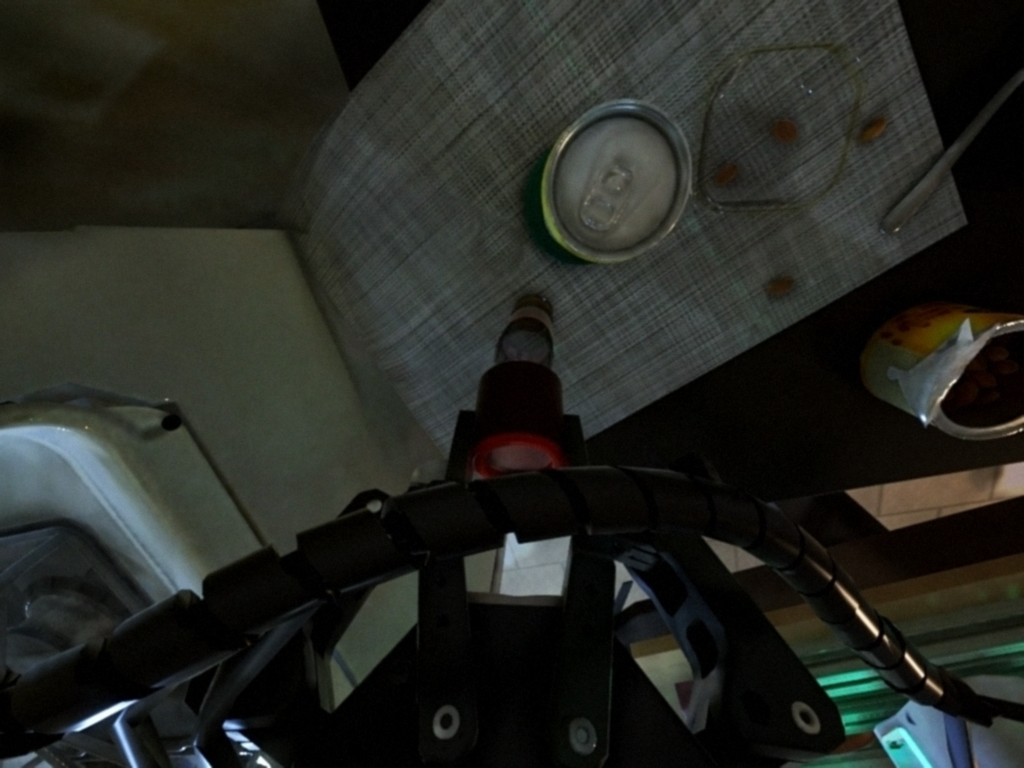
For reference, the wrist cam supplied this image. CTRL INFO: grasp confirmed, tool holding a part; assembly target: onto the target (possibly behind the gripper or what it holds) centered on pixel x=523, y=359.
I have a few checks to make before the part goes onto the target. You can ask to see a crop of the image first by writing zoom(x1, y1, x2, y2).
zoom(390, 270, 620, 500)
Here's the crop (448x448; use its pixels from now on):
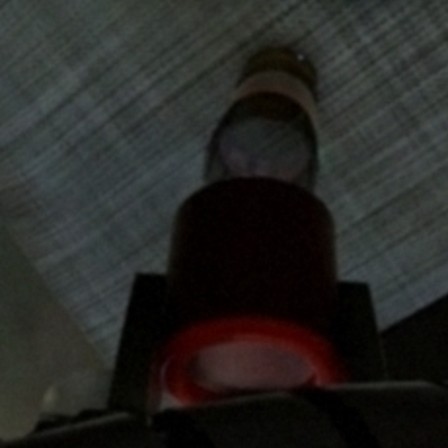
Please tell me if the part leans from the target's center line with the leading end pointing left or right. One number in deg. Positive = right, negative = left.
-7
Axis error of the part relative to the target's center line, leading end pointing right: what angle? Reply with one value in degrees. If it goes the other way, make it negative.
-7
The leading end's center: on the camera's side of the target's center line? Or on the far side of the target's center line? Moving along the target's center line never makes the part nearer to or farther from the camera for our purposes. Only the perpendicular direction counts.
Far side
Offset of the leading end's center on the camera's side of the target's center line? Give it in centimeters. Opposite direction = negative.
-0.22
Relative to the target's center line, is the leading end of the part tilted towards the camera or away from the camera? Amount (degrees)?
Towards, 25°
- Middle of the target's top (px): (260, 174)
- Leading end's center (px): (253, 235)
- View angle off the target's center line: 18°
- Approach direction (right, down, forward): [0.08, -0.37, 0.92]
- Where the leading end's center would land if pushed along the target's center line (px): (261, 182)
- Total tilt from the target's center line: 26°
